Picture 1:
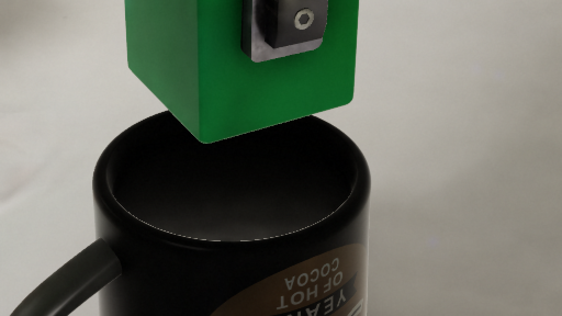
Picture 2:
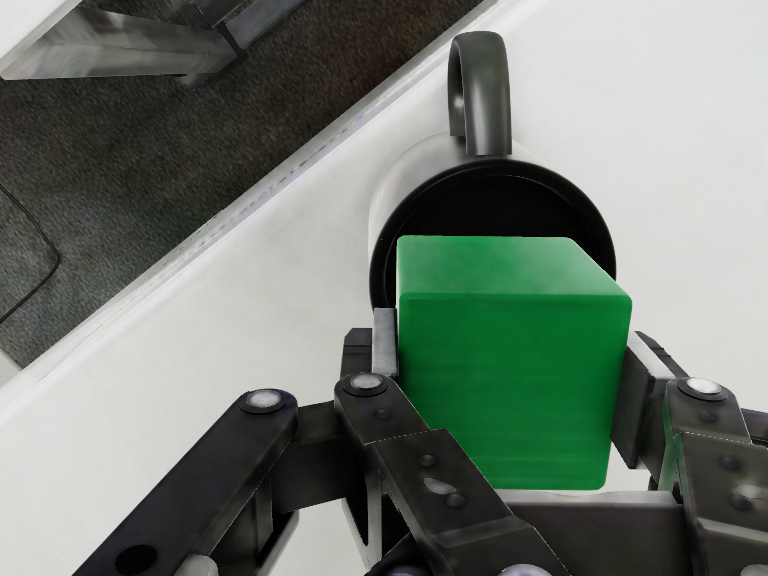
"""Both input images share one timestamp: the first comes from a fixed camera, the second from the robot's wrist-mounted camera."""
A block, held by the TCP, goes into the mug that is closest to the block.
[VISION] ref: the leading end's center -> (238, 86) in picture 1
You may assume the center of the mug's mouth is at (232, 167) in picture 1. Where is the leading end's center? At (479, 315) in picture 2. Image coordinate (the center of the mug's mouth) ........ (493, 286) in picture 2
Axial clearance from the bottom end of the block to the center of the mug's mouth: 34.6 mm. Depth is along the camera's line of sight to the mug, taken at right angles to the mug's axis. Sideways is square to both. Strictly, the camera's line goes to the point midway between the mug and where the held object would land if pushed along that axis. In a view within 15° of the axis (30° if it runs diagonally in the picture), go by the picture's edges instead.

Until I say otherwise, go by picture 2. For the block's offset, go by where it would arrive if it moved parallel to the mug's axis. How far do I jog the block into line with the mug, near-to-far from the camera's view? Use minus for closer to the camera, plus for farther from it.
+7.0 mm
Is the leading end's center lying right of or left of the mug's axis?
left
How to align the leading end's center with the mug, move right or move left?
right
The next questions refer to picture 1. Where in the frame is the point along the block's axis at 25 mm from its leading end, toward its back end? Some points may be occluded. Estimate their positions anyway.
(239, 9)
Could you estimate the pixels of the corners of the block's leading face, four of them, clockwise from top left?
(125, 69), (270, 33), (355, 104), (202, 148)
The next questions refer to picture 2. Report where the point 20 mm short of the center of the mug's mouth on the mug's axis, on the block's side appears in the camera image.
(503, 307)
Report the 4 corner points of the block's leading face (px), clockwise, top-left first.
(397, 233), (572, 236), (554, 391), (394, 388)
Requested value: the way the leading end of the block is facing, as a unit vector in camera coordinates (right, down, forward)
[0.01, -0.34, 0.94]
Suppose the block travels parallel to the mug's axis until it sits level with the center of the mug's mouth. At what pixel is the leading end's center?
(465, 278)
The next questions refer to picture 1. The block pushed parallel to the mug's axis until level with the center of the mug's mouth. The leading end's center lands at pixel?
(239, 185)
